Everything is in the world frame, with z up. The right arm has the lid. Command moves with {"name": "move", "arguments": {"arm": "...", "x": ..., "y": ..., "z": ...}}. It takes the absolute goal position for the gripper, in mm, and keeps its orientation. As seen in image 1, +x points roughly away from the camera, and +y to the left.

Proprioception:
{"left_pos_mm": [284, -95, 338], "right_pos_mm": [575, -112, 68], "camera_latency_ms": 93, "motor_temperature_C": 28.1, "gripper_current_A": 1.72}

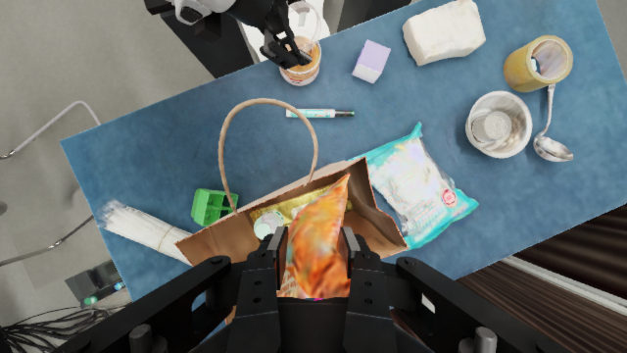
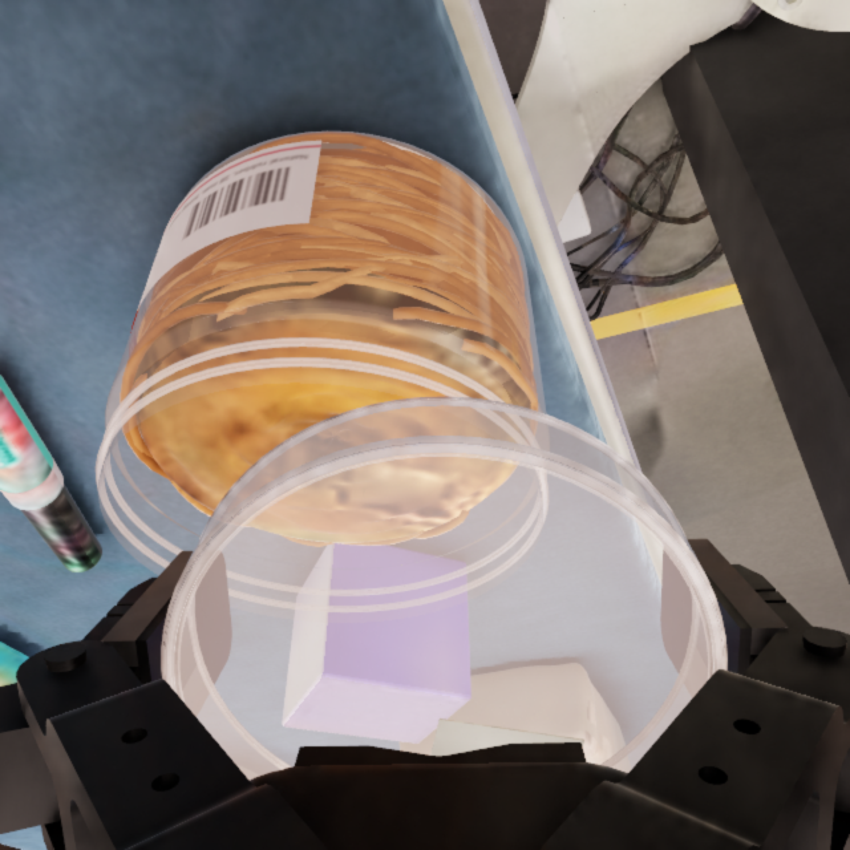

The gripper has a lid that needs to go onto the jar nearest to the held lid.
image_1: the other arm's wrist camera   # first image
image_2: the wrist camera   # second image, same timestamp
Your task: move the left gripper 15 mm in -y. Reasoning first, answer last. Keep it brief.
Now at [284, -95, 338]
Move by [0, -15, 0]
x: 284 + 0 = 284
y: -95 - 15 = -110
z: 338 + 0 = 338
Answer: {"name": "move", "arguments": {"arm": "left", "x": 284, "y": -110, "z": 338}}
